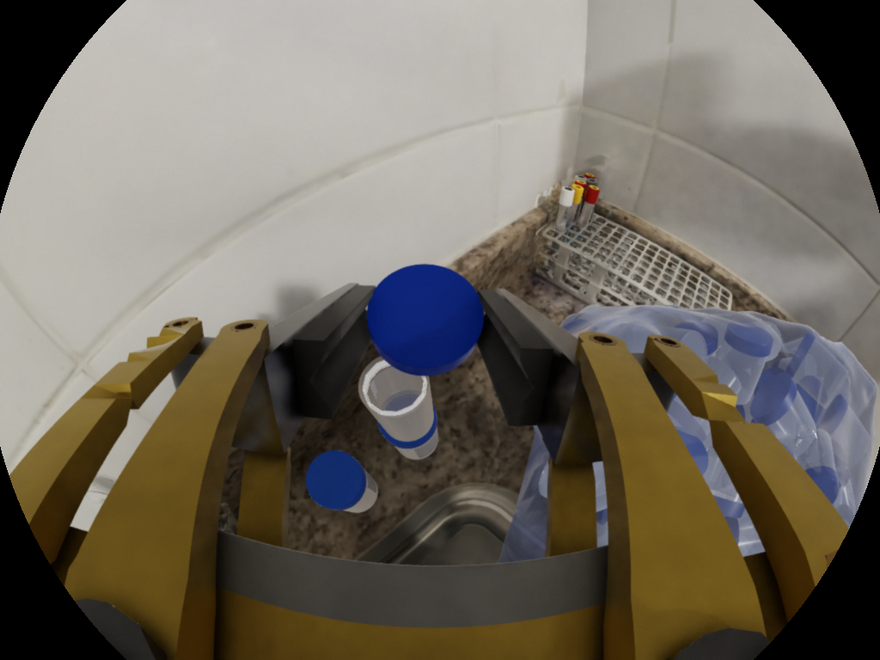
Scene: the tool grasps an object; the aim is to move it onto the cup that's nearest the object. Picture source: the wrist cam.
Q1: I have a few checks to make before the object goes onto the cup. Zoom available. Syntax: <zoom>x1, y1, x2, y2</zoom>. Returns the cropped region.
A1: <zoom>340, 180, 590, 430</zoom>
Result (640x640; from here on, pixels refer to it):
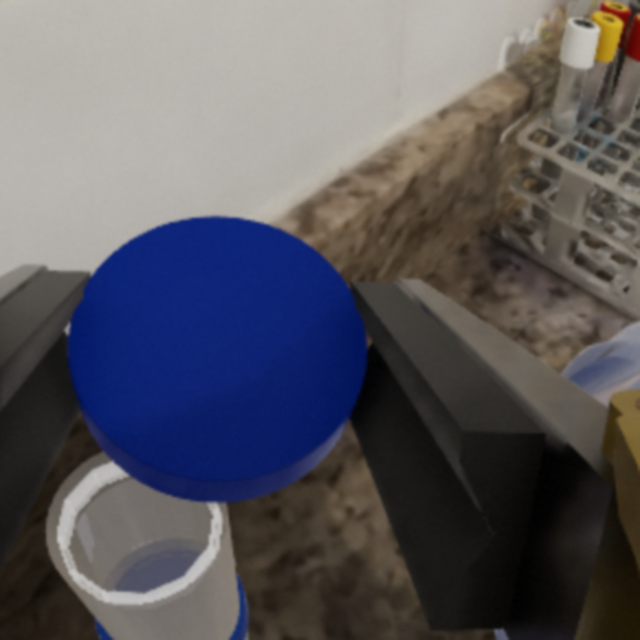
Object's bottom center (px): (216, 366)
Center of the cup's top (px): (137, 522)
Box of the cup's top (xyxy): [57, 454, 217, 598]
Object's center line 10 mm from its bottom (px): (218, 336)
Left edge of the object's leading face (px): (78, 402)
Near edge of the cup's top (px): (156, 595)
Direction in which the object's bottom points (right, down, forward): [-0.07, 0.43, 0.90]
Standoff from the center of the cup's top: 65.5 mm
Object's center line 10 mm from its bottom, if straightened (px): (208, 324)
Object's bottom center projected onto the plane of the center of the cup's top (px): (249, 549)
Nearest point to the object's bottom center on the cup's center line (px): (63, 339)
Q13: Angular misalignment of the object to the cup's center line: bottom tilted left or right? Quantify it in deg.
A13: Left, 4°
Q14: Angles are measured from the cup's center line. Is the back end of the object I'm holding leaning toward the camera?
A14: Yes.
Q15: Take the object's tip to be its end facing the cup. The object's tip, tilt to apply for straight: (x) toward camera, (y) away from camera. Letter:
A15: x
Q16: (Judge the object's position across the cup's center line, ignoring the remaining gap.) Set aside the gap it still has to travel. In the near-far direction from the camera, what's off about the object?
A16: It's too near the camera.
